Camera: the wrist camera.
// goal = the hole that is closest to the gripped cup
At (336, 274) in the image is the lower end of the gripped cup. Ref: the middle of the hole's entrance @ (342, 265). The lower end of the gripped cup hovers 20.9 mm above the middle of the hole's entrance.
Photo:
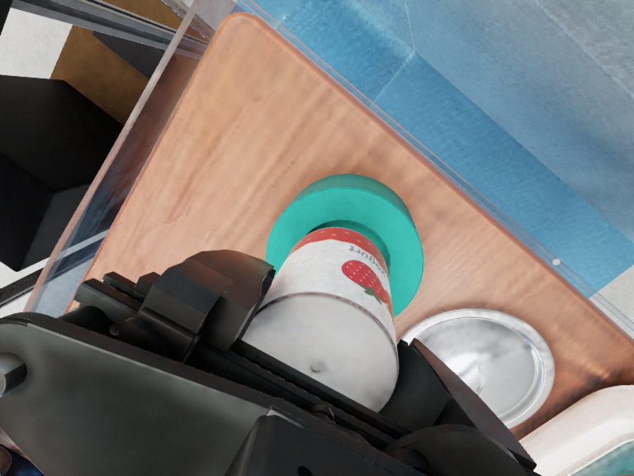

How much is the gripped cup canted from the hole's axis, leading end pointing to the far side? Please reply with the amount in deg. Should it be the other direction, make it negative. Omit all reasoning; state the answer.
0.9
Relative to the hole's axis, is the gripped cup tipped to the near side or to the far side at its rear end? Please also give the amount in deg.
near side, 0.9 deg
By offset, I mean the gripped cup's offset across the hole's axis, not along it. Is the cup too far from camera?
No
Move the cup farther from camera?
Yes
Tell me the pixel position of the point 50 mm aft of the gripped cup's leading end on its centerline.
(320, 345)
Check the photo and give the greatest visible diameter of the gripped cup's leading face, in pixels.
101 px
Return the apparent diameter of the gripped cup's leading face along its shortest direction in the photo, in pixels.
91 px
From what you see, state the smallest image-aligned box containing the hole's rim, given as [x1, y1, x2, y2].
[295, 220, 390, 306]
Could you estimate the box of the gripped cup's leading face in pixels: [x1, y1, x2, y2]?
[286, 226, 387, 318]
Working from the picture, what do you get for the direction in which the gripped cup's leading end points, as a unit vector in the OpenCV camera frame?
[0.14, -0.33, 0.93]
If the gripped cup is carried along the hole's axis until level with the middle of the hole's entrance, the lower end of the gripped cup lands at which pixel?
(339, 255)
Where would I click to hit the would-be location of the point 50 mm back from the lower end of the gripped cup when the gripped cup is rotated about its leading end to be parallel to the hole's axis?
(321, 347)
